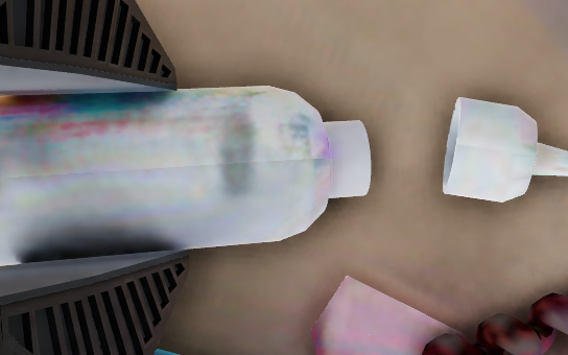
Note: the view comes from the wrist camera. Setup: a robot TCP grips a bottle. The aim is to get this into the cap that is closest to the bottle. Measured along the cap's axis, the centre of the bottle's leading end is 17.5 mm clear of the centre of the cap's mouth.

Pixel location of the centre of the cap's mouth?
[451, 145]

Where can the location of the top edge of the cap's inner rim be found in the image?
[457, 104]

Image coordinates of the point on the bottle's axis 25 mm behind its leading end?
[237, 165]

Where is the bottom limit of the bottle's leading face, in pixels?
[363, 195]

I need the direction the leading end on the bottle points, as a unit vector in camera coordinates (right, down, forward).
[0.93, -0.08, 0.36]

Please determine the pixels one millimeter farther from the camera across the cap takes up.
0.5

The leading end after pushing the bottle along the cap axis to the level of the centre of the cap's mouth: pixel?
[444, 171]

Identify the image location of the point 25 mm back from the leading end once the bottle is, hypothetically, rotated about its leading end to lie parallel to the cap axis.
[237, 138]

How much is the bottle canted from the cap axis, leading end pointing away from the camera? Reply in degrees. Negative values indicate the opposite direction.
13

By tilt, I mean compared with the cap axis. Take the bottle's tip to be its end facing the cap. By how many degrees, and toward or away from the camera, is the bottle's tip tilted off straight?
13 degrees, away from the camera.

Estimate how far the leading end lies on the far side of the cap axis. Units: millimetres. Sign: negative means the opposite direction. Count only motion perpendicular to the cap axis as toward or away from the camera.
5.2

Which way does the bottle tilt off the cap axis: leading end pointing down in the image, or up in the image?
Up

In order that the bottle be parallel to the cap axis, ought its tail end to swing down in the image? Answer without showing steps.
No
